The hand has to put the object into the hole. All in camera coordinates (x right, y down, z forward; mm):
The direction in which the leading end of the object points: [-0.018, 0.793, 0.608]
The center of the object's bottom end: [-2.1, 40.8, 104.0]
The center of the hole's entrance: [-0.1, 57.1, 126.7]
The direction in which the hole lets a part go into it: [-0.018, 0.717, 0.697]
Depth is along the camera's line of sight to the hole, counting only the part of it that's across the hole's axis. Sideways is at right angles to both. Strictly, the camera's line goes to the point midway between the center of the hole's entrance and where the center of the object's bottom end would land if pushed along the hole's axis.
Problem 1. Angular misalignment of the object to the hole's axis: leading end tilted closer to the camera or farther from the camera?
closer

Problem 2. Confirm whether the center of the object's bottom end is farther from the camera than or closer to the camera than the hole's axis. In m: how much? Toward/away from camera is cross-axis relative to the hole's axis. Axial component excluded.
0.005 m closer

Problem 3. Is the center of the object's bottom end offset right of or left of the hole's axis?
left
